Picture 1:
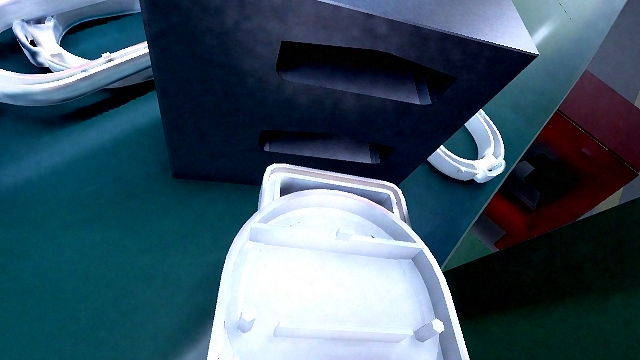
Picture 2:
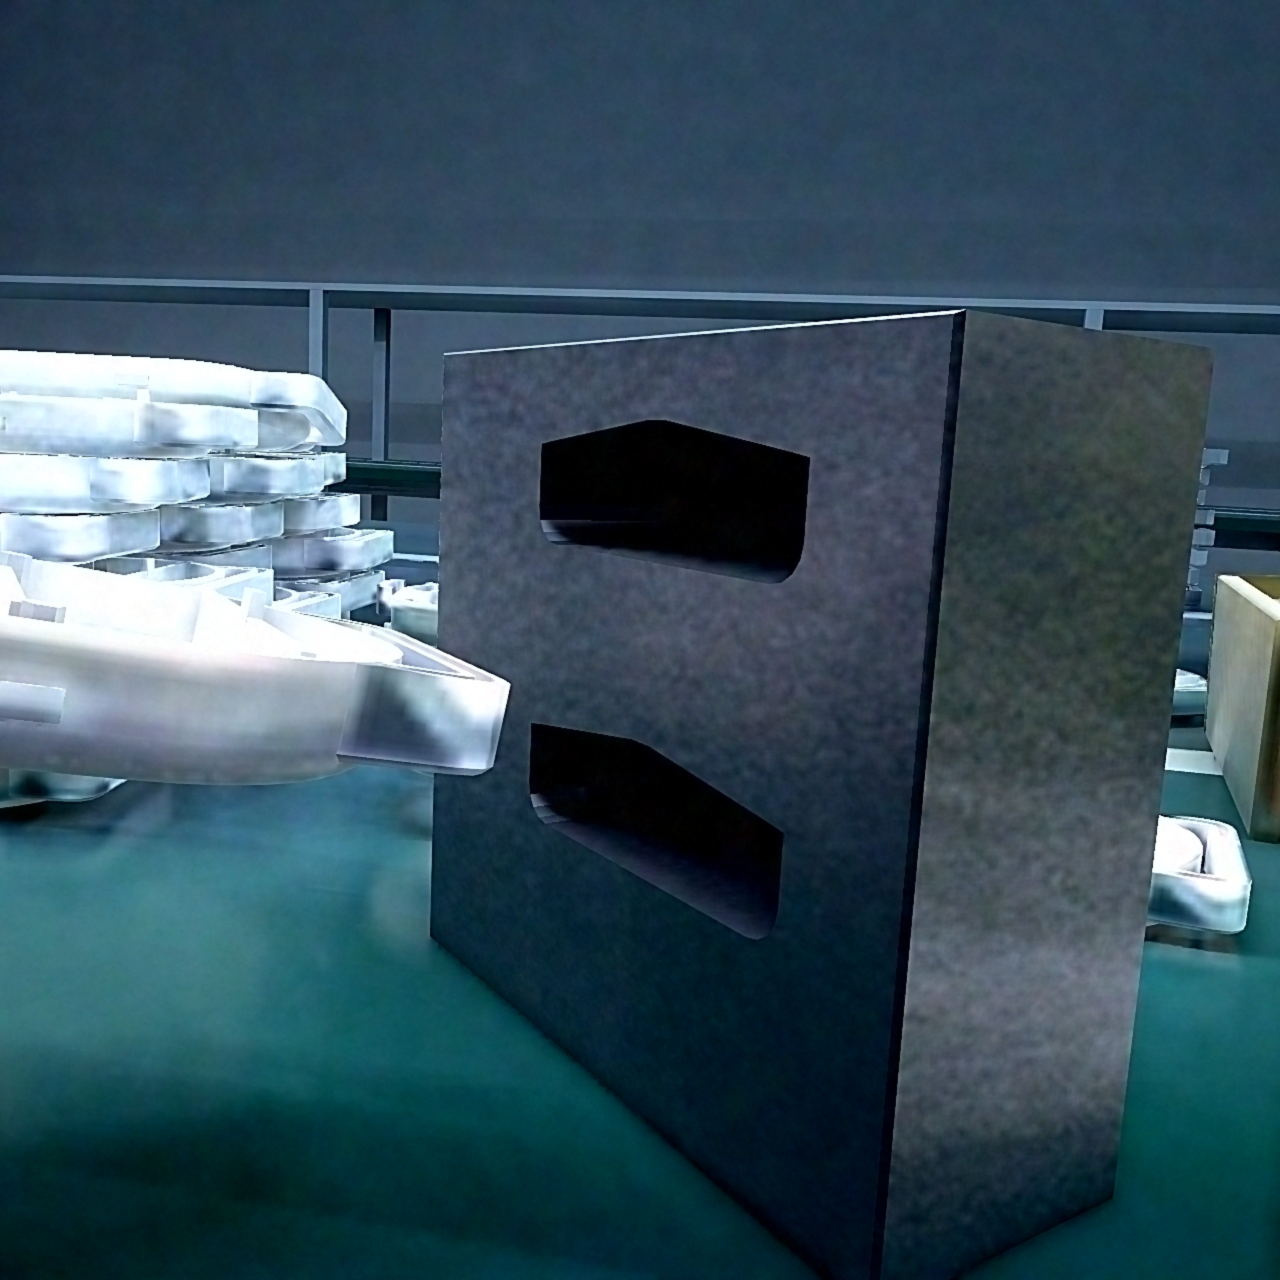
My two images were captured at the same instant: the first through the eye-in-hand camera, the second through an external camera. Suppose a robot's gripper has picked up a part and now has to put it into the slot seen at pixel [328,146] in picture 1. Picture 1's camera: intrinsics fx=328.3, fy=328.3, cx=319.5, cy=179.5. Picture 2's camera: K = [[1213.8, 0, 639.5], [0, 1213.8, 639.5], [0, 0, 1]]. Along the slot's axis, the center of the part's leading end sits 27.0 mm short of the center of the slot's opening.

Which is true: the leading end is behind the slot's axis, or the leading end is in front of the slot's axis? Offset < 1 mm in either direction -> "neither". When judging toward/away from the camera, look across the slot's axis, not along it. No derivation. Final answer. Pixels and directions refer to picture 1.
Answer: in front
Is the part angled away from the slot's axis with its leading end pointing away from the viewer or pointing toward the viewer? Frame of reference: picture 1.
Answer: away
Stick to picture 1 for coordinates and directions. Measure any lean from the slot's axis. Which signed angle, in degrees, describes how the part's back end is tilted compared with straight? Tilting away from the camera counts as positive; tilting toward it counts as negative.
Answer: -12°
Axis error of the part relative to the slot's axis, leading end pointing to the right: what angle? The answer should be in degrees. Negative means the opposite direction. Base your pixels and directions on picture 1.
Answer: 0
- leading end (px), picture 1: (331, 182)
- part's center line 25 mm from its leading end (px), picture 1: (336, 245)
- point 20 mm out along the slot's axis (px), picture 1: (331, 187)
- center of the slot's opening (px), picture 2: (636, 808)
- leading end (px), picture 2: (439, 694)
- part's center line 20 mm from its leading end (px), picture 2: (282, 671)
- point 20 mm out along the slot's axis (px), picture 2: (507, 828)
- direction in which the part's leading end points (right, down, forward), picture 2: [0.84, 0.16, 0.51]
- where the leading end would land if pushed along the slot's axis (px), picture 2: (618, 680)
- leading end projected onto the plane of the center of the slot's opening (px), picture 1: (327, 121)
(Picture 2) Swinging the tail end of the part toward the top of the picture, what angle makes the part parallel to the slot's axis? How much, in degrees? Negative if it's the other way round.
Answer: -12
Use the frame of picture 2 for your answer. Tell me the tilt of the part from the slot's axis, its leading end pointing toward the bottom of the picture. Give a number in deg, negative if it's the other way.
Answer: 12
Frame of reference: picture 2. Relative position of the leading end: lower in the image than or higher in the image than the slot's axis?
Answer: higher
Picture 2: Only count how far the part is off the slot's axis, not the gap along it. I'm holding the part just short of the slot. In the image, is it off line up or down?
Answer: up
